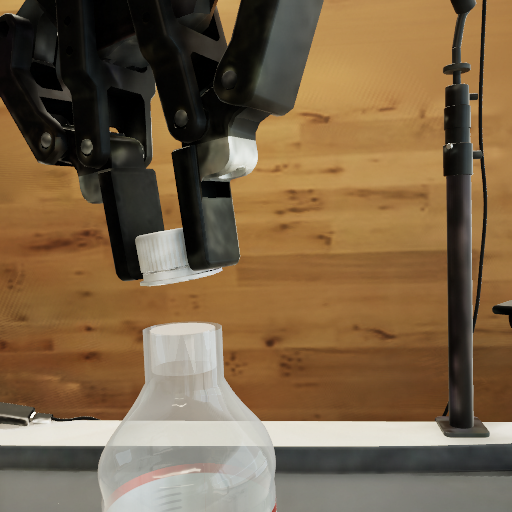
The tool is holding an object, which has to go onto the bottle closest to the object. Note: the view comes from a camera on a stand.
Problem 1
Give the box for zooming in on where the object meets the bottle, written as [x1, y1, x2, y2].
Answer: [90, 170, 290, 370]
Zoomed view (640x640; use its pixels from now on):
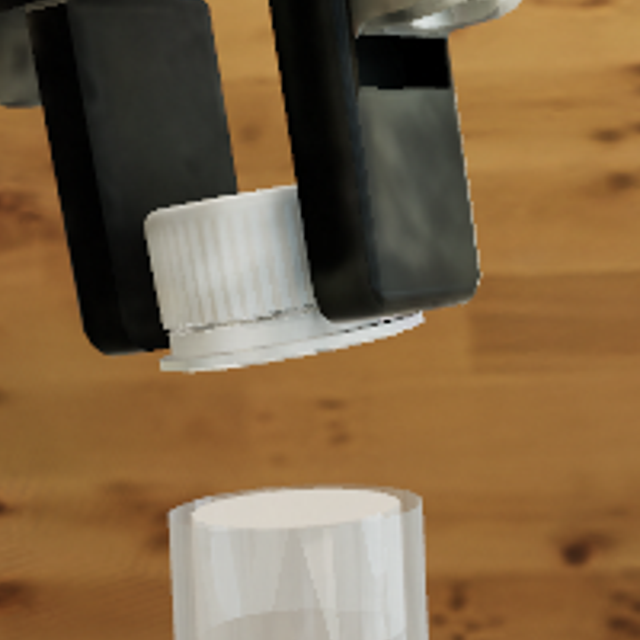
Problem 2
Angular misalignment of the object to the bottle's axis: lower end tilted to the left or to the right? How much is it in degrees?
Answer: right, 8°
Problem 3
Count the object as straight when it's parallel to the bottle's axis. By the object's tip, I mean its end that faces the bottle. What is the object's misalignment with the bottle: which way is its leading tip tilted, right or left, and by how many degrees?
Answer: Right, 8 degrees
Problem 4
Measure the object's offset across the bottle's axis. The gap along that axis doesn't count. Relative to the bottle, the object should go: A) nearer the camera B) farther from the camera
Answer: B
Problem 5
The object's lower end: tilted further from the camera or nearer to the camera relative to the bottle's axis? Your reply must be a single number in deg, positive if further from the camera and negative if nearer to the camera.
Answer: -1
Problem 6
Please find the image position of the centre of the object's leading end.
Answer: (294, 349)
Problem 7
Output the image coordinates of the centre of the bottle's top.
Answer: (296, 506)
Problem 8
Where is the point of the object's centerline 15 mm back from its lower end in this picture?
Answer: (268, 206)
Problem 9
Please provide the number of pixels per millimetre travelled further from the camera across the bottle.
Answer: 1.7
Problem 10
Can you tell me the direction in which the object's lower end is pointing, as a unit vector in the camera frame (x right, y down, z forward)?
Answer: [0.17, 0.98, 0.05]
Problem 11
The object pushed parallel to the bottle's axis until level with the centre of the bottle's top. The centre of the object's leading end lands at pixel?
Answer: (302, 515)
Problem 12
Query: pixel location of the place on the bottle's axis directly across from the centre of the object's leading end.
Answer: (289, 344)
